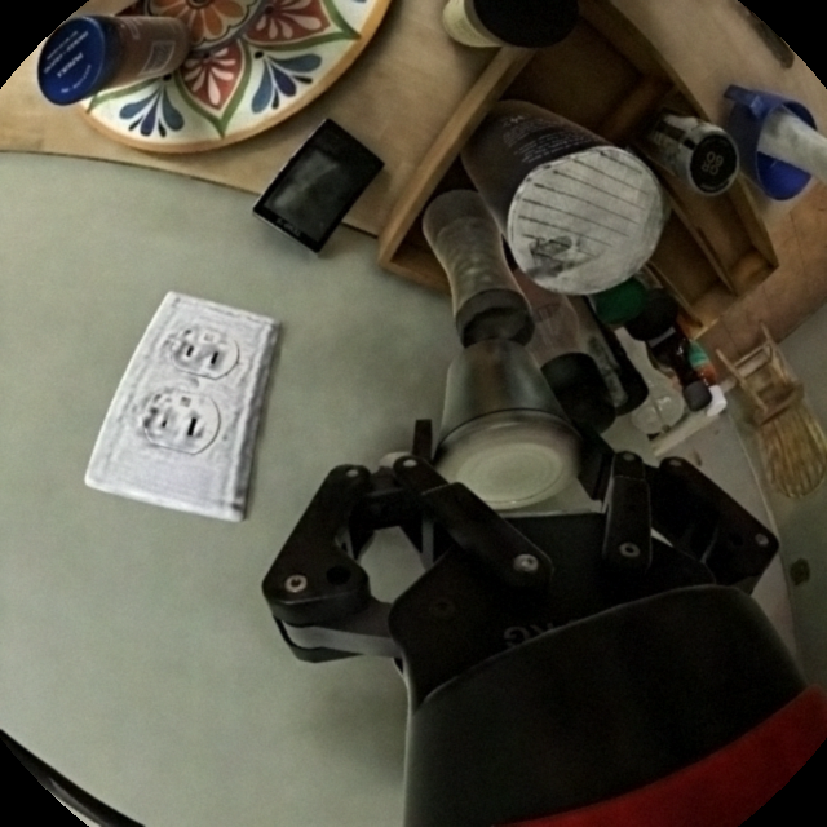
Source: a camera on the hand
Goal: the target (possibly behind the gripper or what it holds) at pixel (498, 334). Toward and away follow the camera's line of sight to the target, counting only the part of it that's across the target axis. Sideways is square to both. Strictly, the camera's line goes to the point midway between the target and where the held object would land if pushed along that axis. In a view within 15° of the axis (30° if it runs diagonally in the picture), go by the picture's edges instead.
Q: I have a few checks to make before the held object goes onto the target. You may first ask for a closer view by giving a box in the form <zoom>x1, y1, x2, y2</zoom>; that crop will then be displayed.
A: <zoom>370, 230, 650, 510</zoom>
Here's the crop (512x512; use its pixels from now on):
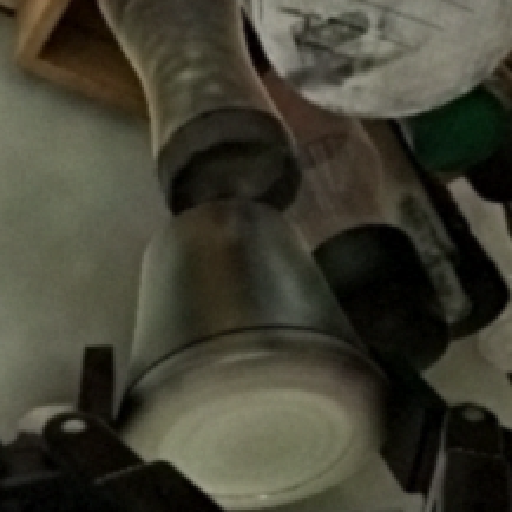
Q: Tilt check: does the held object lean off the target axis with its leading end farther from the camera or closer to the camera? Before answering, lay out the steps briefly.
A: Leading end at [225, 266]
50 mm back along its center line: [251, 409]
If it were straight, that would be at [260, 425]
The difference has a component of 14.6 px closer to the camera
At about 1.75 px/mm, that's 14.6 / 1.75 = 8.3 mm
Its tail end leans asin(8.3 / 50) = 10° that way, so its leading end points farther from the camera
Answer: Farther
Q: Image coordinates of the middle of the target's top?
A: [234, 189]
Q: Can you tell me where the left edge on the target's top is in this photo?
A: [167, 208]
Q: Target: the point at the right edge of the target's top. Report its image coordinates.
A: [301, 172]
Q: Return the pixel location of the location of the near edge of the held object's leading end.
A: [206, 201]
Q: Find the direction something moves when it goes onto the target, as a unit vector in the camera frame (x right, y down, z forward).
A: [-0.06, -0.83, 0.56]
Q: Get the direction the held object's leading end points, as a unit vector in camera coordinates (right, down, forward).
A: [0.03, -0.74, 0.68]
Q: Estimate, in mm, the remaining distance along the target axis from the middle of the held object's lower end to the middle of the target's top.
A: 28.7 mm
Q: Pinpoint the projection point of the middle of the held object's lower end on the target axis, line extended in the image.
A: [255, 259]
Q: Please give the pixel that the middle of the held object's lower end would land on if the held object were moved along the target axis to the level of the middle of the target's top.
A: [207, 196]
